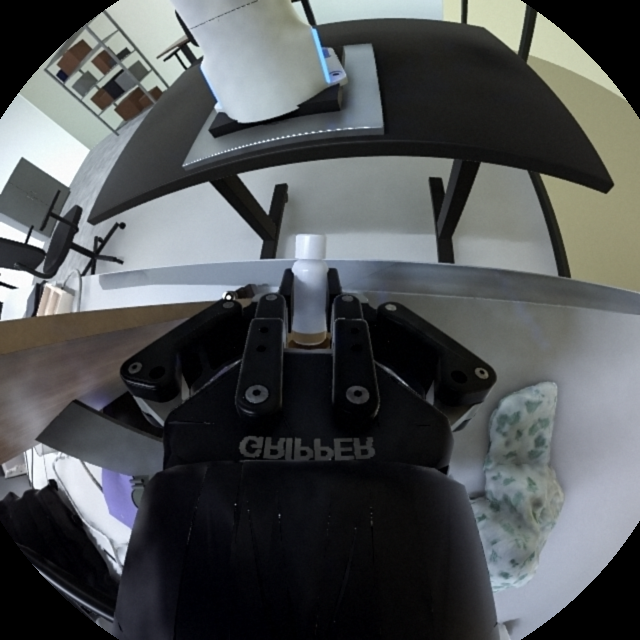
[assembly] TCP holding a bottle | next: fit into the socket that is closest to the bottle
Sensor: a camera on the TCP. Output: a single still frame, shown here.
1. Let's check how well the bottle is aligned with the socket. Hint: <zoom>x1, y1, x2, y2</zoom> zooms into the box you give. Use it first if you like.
<zoom>230, 250, 400, 420</zoom>
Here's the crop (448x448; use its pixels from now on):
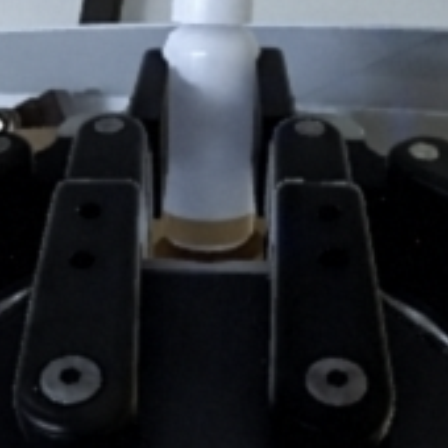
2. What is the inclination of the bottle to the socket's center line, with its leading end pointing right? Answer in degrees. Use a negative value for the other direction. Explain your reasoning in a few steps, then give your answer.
Leading end at (206, 236)
50 mm back along its center line: (213, 19)
If it were straight, that would be at (186, 22)
The difference has a component of 27.1 px right
At about 4.67 px/mm, that's 27.1 / 4.67 = 5.8 mm
Its tail end leans asin(5.8 / 50) = 7° that way, so its leading end points left
Final answer: -7
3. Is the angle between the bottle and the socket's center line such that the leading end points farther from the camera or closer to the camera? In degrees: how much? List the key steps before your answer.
If it were straight, the bottle would be seen about 65° from end-on
It's seen about 69° from end-on
Its tail end leans 69 - 65 = 4° farther from the camera, so its leading end points closer to the camera
Final answer: Closer, 4°
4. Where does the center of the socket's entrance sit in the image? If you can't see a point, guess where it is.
(208, 246)
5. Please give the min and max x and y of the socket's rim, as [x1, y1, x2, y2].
[151, 221, 265, 273]
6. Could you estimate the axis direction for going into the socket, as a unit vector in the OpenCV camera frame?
[0.07, 0.93, 0.36]
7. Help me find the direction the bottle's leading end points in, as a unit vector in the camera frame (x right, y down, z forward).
[-0.04, 0.96, 0.29]
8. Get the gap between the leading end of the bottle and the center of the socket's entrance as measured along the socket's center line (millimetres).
2.3 mm
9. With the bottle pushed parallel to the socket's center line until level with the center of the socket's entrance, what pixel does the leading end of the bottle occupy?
(207, 244)
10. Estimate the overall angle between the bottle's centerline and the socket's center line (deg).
8°
